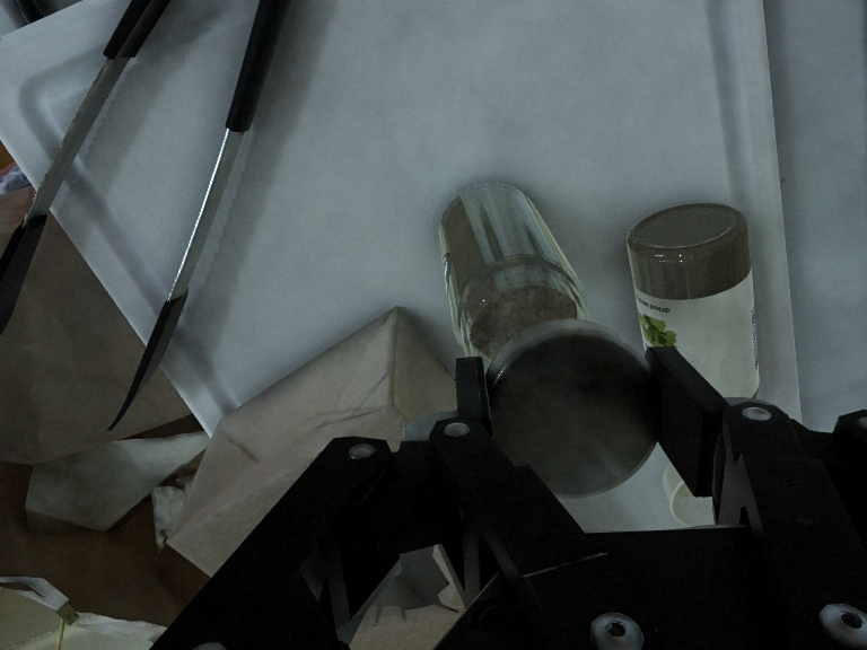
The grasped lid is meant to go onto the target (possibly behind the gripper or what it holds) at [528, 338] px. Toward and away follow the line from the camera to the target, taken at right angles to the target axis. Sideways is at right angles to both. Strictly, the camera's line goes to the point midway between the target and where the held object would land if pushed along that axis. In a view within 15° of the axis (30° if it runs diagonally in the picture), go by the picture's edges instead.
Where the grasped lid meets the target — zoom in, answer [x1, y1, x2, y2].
[380, 190, 720, 530]
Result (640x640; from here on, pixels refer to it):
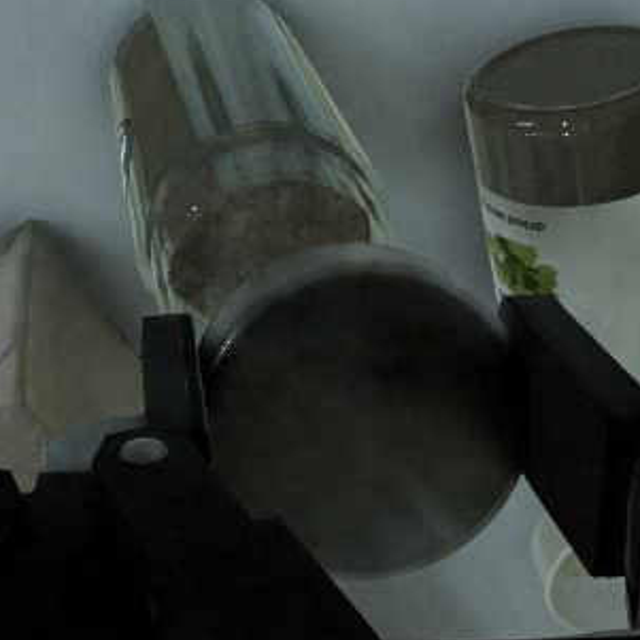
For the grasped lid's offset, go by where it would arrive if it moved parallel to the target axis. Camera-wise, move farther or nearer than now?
Nearer
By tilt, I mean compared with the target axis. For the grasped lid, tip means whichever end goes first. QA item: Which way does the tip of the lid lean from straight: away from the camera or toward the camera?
The tip leans 19° away from the camera.
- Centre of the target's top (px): (278, 280)
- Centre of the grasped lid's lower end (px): (346, 396)
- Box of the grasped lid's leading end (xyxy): [188, 241, 505, 545]
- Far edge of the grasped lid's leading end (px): (402, 533)
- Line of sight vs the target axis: 32 degrees
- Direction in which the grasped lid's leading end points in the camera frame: [0.01, -0.18, 0.98]
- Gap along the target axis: 26 mm
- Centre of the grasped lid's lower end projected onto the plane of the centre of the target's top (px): (307, 300)
